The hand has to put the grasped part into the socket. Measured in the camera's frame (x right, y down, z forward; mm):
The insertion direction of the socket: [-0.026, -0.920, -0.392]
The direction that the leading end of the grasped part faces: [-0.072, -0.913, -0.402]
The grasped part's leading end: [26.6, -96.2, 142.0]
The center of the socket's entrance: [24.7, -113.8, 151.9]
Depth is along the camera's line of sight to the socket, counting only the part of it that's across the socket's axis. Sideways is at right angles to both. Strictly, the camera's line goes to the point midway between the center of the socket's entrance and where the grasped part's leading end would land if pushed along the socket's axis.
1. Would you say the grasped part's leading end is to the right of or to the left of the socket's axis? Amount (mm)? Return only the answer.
Right, 4.0 mm
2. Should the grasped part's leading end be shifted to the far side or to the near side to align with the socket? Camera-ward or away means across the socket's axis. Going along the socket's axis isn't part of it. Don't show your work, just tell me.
Far side
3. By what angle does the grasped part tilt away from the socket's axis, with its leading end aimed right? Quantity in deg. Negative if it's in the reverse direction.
-3
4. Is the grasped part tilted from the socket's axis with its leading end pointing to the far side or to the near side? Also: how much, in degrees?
Near side, 1°
